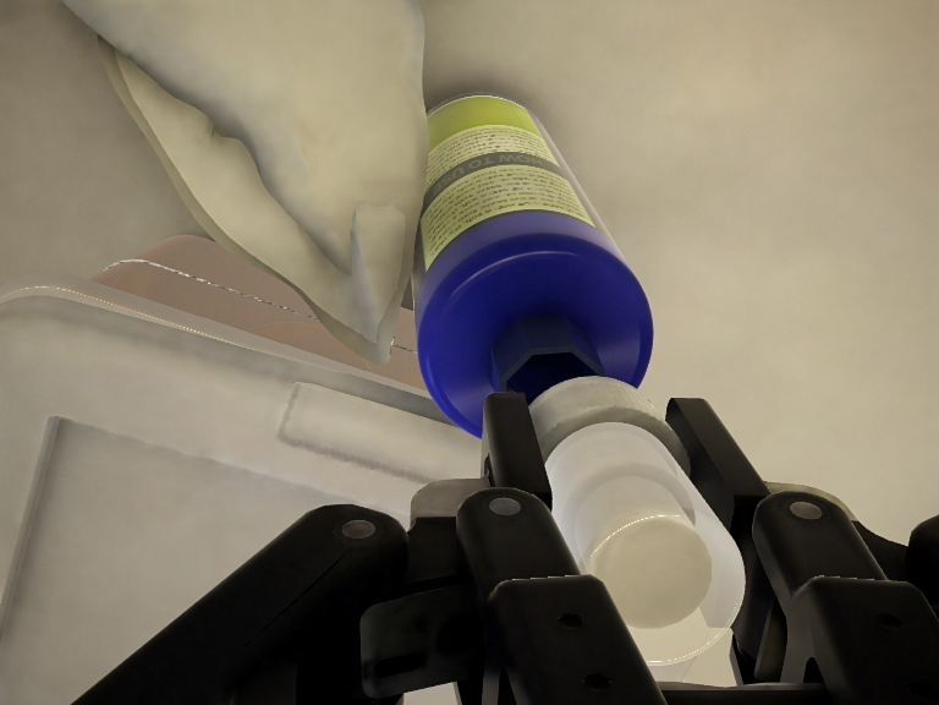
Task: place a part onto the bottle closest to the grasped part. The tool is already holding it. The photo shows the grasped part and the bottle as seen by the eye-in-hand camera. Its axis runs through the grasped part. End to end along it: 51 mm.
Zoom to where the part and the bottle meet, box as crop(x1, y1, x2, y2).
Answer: crop(370, 175, 900, 705)
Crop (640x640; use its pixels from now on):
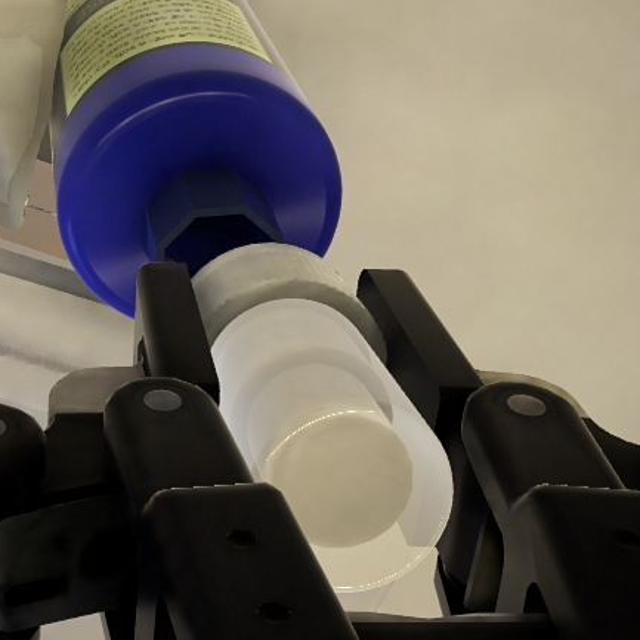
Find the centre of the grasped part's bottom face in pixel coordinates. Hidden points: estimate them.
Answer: [264, 335]
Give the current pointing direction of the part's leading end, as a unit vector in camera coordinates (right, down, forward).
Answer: [-0.06, -0.24, 0.97]
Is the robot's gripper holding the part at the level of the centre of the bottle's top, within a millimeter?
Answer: No
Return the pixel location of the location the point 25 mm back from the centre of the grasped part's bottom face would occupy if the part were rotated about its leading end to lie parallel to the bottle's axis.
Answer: [304, 443]
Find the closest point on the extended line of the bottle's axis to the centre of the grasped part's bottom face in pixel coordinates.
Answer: [245, 340]
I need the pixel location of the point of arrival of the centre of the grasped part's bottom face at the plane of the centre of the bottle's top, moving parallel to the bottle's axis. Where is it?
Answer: [237, 259]
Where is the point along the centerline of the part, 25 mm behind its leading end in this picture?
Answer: [300, 403]
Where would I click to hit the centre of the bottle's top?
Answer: [220, 264]
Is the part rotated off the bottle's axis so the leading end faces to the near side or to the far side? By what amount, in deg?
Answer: 13.0° to the far side
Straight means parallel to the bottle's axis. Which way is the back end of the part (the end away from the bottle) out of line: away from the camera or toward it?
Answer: Toward it
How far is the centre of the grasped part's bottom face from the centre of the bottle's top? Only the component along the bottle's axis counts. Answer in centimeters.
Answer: 2.25 cm
